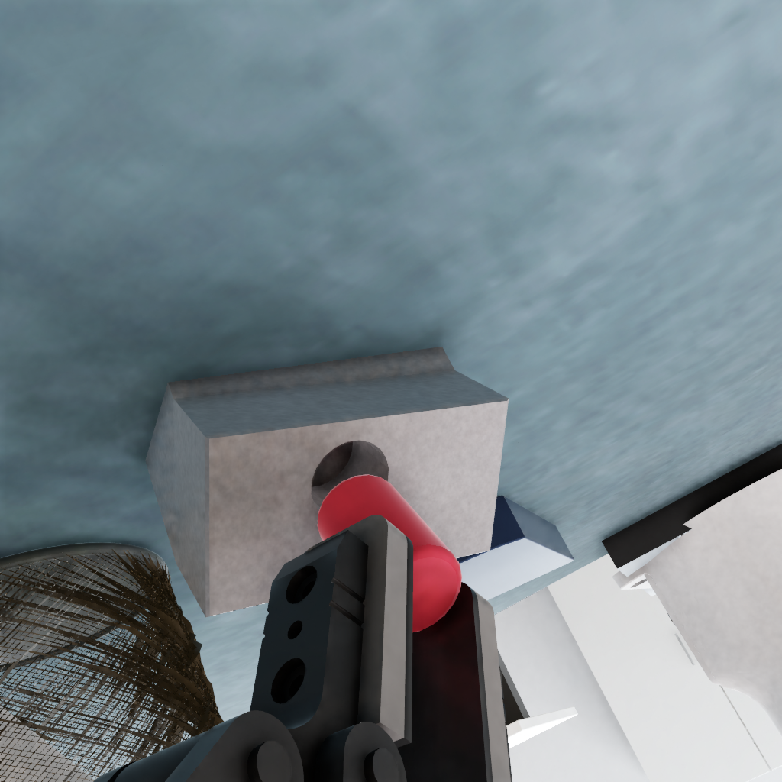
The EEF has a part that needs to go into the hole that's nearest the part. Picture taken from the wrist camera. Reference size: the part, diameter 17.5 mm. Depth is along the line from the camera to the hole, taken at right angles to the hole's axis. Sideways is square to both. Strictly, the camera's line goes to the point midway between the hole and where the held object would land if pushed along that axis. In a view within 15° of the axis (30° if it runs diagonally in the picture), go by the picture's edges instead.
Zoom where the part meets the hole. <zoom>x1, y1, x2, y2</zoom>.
<zoom>190, 400, 480, 690</zoom>
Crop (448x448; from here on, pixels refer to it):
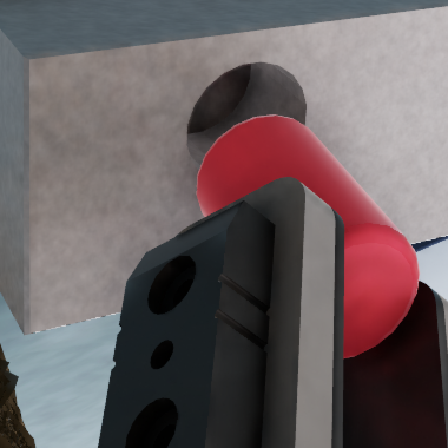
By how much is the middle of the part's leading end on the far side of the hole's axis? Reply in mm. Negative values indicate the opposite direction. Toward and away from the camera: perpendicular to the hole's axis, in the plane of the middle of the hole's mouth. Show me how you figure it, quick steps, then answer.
Leading end at [256, 171], hole at [248, 124]
Gap along the axis ≈ 9.0 mm
Pushed straight in, it lands at [227, 143]
Its miss has a component of 2.7 px to the near side
Scale that way ≈ 5.87 px/mm
Offset = 2.7 / 5.87 = 0.5 mm
Answer: -0.5
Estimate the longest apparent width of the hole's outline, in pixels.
133
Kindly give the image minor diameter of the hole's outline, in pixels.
106
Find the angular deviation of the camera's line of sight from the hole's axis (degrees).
37
